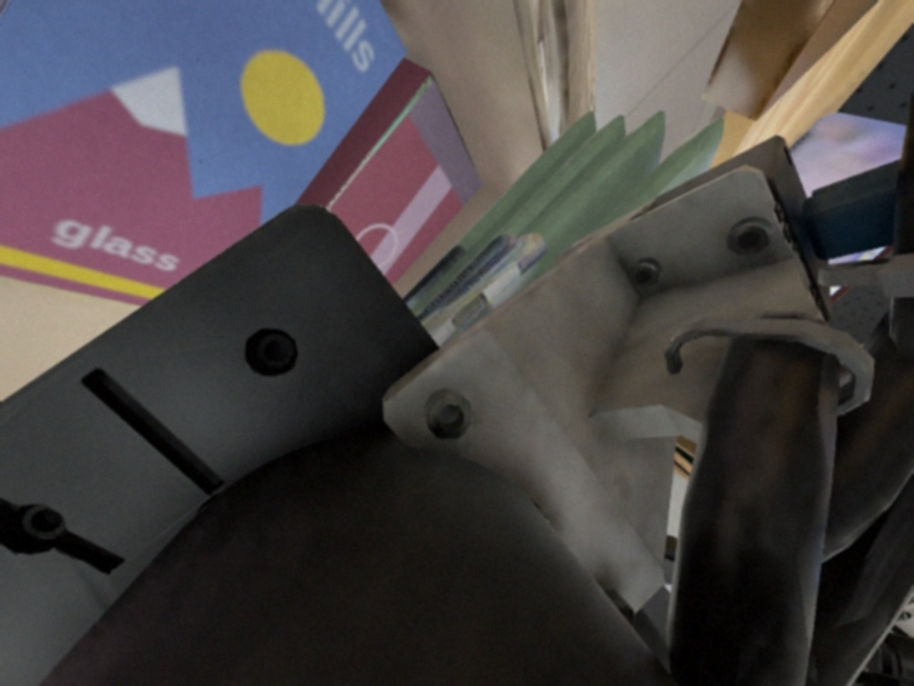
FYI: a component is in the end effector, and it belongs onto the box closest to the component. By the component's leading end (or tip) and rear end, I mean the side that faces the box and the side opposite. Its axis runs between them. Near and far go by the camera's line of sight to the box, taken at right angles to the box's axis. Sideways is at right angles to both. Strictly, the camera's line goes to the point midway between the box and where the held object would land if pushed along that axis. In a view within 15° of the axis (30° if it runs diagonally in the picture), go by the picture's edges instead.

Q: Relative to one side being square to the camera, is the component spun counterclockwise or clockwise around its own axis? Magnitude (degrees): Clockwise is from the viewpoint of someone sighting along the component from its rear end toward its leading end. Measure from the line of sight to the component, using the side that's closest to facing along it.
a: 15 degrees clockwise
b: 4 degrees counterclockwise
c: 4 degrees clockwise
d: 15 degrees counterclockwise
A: c
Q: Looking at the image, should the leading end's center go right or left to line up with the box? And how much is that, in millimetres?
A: Left, 16.2 mm
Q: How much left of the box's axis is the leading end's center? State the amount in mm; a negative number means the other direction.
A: -16.2
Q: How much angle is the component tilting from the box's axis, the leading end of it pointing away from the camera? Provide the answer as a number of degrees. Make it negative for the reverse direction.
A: 4
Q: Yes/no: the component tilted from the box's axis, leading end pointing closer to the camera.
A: No
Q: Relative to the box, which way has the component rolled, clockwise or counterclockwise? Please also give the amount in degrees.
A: Clockwise, 6 degrees
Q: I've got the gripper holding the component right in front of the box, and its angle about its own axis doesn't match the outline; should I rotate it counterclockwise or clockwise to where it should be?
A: Rotate it 6° counterclockwise.
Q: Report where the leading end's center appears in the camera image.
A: [466, 302]
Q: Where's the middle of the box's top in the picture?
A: [373, 244]
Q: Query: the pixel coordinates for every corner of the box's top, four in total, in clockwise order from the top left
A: [432, 70], [484, 183], [338, 349], [228, 324]
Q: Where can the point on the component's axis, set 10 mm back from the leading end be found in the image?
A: [477, 312]
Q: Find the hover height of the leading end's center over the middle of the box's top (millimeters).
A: 81.0 mm
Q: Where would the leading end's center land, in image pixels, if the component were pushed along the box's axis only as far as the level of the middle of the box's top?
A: [392, 230]
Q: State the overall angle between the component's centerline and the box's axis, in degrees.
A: 4 degrees
